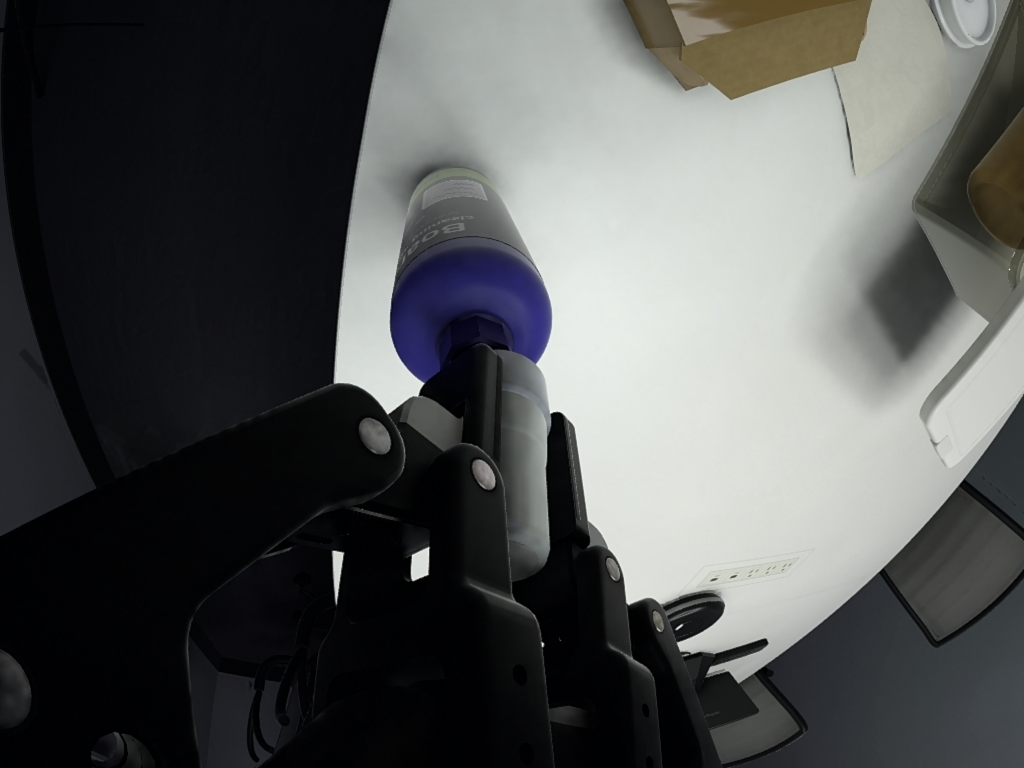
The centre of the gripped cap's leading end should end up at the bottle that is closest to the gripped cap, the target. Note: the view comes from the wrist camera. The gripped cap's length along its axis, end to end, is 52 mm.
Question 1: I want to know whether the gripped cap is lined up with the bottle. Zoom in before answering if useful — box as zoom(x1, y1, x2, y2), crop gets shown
zoom(390, 250, 600, 460)
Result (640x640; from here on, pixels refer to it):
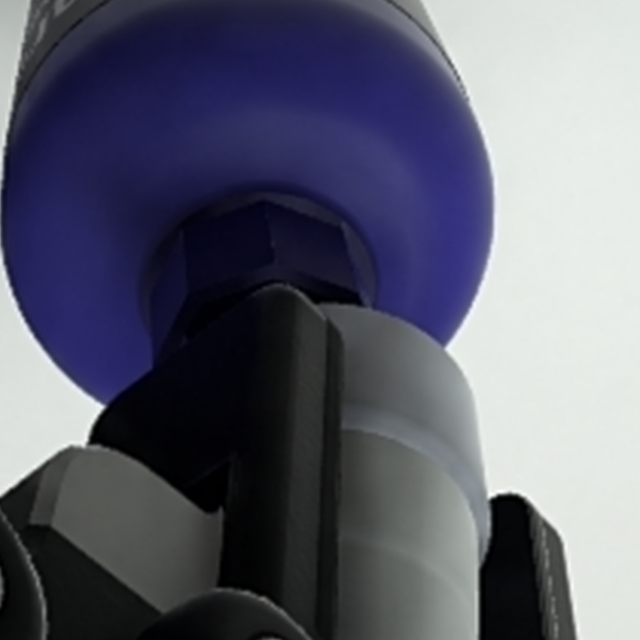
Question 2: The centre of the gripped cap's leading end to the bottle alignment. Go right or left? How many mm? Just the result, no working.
4 mm left
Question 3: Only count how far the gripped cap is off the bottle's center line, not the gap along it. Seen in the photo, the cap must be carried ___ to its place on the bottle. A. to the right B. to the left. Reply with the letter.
B
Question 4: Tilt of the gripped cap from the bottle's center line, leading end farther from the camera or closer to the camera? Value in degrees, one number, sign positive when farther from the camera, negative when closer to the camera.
1.5
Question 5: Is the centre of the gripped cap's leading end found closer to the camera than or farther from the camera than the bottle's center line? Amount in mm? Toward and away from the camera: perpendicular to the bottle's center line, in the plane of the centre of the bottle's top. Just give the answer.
5 mm farther
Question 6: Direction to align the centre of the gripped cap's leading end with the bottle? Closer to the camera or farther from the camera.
Closer
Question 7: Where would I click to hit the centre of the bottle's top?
(270, 362)
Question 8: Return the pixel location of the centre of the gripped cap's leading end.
(329, 425)
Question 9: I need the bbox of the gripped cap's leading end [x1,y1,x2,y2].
[182, 300, 477, 536]
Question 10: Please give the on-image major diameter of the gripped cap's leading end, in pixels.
295
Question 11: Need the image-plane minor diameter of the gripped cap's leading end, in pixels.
235
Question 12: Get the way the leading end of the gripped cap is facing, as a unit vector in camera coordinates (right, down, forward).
[-0.02, -0.59, 0.80]
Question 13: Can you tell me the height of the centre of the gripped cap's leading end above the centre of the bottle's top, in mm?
4
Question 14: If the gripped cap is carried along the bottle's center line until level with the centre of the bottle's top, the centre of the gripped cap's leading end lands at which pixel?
(323, 399)
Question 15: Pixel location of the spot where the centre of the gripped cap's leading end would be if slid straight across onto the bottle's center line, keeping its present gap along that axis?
(274, 389)
